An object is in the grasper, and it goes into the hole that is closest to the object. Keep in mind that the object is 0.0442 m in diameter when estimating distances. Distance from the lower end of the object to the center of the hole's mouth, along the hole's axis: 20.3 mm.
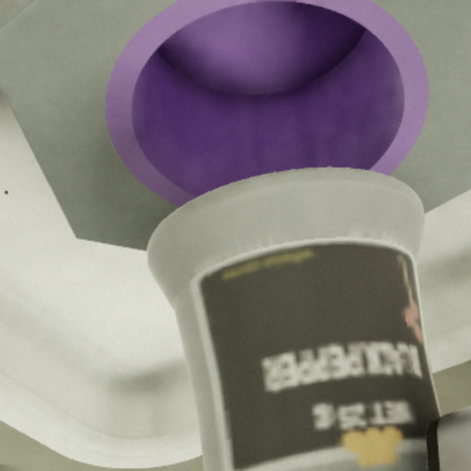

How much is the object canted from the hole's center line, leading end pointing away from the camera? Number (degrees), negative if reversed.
-16
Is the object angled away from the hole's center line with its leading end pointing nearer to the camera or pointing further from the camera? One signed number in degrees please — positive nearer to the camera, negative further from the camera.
16
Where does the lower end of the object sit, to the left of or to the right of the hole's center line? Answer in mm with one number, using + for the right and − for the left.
0.4
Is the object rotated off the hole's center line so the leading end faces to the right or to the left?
left
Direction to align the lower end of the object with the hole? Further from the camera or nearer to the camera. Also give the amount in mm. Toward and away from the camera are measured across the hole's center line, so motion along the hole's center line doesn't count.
6.9 mm nearer
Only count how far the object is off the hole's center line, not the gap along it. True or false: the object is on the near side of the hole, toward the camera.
False
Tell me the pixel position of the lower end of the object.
(286, 234)
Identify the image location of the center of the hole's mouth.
(269, 116)
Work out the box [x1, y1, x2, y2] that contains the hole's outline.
[131, 0, 404, 208]
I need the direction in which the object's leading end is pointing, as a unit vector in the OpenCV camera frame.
[-0.17, -0.90, 0.40]
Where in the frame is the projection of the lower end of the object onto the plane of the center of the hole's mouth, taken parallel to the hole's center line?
(275, 145)
